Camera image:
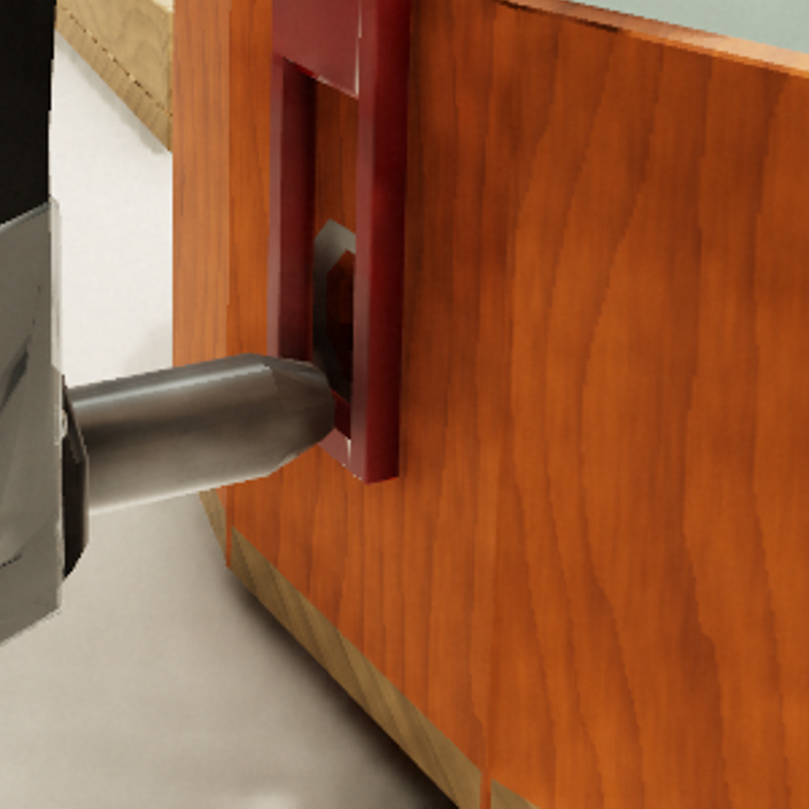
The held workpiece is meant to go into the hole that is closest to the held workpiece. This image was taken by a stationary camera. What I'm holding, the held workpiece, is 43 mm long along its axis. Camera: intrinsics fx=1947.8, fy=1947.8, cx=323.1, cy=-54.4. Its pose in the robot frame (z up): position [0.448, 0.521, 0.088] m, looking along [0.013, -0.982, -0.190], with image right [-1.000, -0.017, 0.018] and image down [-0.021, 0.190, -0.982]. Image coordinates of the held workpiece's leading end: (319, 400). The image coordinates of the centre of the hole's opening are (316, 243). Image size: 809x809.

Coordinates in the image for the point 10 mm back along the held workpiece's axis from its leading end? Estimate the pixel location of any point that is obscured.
(195, 426)

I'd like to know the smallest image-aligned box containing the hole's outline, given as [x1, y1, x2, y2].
[282, 66, 354, 425]

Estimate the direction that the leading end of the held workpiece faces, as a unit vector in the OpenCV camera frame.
[0.87, -0.07, 0.49]

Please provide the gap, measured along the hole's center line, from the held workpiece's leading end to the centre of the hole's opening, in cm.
0.2 cm

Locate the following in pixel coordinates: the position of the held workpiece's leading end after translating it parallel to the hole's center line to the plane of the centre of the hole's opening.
(341, 395)

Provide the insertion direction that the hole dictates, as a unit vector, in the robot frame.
[-0.87, -0.50, 0.00]

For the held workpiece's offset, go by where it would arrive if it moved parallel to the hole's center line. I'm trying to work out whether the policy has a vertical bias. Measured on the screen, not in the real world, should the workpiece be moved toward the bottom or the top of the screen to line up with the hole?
Top

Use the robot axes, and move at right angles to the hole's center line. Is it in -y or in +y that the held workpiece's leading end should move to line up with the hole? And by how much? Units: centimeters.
-y, 0.3 cm

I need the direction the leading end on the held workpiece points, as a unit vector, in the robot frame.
[-0.86, -0.51, -0.01]
